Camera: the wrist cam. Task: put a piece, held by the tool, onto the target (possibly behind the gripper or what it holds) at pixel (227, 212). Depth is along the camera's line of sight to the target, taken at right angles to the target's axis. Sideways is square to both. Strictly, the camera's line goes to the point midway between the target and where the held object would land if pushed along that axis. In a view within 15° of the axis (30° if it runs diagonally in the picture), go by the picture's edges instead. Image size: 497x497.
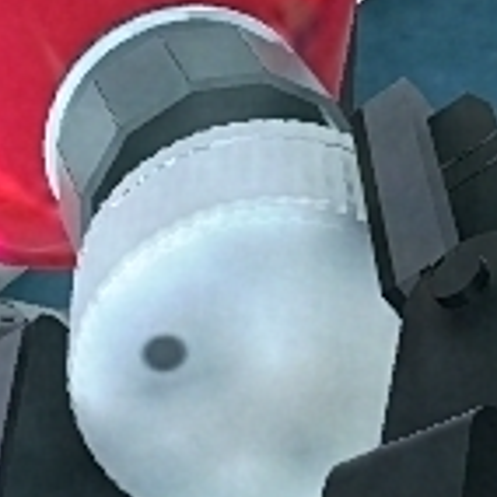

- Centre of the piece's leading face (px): (264, 283)
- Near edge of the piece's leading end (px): (184, 133)
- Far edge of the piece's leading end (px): (338, 421)
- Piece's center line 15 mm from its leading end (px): (272, 365)
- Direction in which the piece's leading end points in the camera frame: [-0.13, -0.36, 0.92]
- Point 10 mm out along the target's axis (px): (251, 254)
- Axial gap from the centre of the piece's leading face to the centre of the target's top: 13.3 mm
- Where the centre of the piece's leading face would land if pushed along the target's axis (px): (232, 224)
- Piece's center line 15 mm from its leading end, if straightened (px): (306, 358)
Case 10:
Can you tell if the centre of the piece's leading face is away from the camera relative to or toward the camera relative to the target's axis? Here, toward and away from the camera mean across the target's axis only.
Away
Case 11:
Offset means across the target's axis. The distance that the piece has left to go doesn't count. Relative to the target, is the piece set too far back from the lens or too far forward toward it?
Too far back from the lens, 1.8 mm.
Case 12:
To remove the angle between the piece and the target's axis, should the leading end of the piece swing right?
No
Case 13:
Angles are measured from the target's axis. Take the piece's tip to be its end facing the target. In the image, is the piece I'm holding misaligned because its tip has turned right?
Yes
